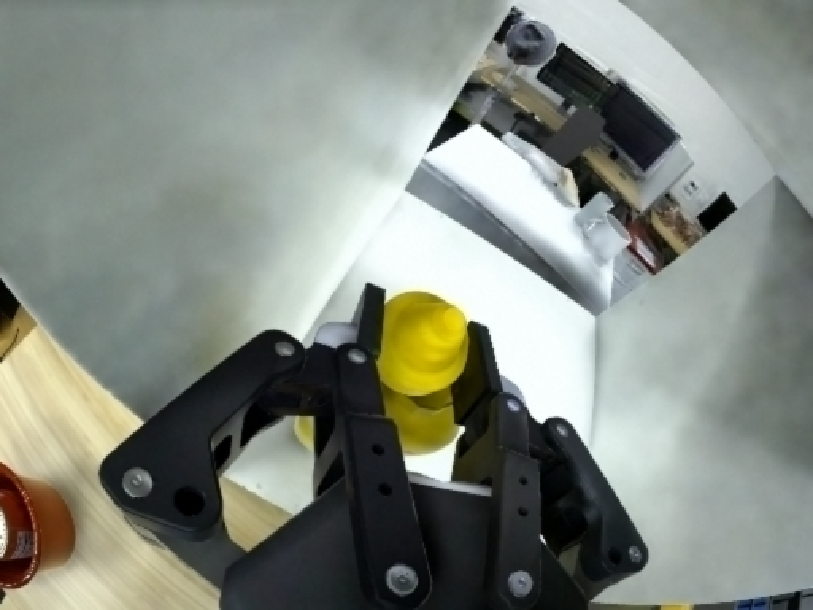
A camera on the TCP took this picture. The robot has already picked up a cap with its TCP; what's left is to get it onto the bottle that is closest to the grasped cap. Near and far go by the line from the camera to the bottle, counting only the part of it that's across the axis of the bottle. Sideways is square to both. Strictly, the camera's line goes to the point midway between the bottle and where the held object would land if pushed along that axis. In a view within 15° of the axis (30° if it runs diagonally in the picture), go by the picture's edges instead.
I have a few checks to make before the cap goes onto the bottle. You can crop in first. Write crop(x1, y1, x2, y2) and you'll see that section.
crop(320, 270, 530, 480)
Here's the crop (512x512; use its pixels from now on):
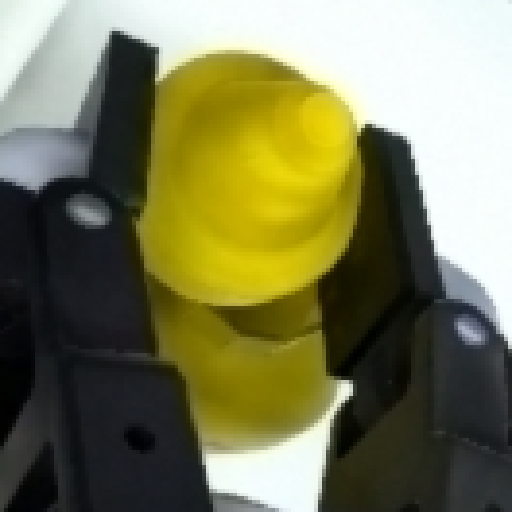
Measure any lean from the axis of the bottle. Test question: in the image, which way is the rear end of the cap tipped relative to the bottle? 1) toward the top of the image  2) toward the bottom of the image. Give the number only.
2
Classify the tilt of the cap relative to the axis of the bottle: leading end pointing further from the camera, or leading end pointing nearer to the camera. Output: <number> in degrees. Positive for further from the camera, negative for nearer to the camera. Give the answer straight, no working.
8.9
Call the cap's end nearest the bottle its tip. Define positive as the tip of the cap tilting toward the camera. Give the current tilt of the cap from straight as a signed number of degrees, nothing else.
-8.9
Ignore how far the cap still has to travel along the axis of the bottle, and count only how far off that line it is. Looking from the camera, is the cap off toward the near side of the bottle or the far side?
Near side
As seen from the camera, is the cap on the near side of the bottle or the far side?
near
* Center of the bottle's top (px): [268, 253]
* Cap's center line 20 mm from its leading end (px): [277, 152]
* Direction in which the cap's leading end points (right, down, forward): [-0.34, 0.34, 0.88]
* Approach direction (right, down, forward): [-0.38, 0.49, 0.78]
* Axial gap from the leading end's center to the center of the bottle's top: 11.8 mm
